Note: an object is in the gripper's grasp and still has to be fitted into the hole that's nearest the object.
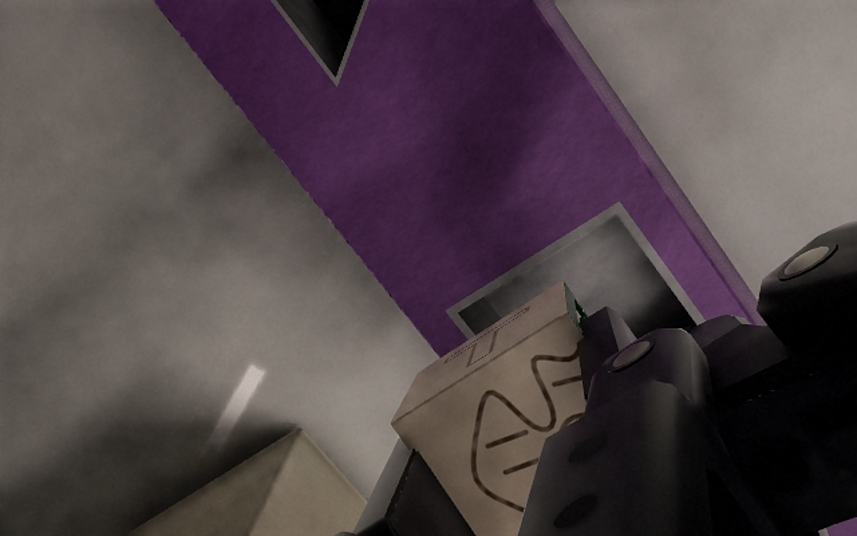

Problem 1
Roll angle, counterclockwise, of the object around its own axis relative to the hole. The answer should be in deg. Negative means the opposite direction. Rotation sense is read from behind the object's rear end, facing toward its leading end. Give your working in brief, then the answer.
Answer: Across its leading end, its midline runs from (464, 440) to (612, 349)
Matched to the hole, that would run from (465, 441) to (611, 348)
So it's rolled about 1° clockwise
=> -1
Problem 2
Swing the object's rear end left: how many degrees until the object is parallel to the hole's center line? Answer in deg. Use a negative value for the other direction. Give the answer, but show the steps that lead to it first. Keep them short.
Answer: Leading end at (536, 395)
20 mm back along its center line: (534, 433)
If it were straight, that would be at (531, 463)
The difference has a component of 1.9 px right
At about 6.67 px/mm, that's 1.9 / 6.67 = 0.3 mm
Its rear end leans asin(0.3 / 20) = 1° that way, so its leading end points left
=> 1
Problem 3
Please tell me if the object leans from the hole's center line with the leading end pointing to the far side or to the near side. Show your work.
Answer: If it were straight, the object would be seen about 31° from end-on
It's seen about 16° from end-on
Its rear end leans 31 - 16 = 15° to the near side, so its leading end points to the far side
=> far side
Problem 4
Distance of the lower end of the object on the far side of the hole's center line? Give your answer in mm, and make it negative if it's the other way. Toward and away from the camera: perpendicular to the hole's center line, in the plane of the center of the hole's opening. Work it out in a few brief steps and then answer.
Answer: Leading end at (536, 395), hole at (586, 334)
Gap along the axis ≈ 18.0 mm
Pushed straight in, it lands at (540, 346)
Its miss has a component of 14.1 px to the far side
Scale that way ≈ 4.73 px/mm
Offset = 14.1 / 4.73 = 3.0 mm
=> 3.0
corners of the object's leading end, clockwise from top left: (418, 371), (564, 278), (659, 419), (510, 507)
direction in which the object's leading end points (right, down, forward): [0.14, -0.15, 0.98]
